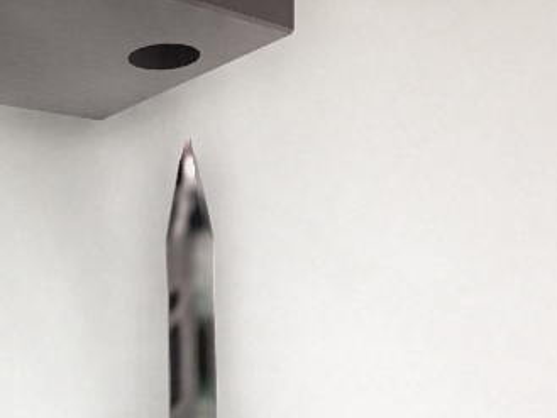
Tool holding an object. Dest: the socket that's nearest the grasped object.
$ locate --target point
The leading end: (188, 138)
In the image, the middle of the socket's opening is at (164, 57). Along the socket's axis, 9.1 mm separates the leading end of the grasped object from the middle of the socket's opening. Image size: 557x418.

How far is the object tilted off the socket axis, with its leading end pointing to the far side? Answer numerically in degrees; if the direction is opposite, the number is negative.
0

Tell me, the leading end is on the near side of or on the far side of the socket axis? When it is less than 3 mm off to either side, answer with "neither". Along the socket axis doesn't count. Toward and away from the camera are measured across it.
far side

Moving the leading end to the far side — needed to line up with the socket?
no

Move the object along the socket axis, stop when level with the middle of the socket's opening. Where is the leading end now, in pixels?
(186, 88)
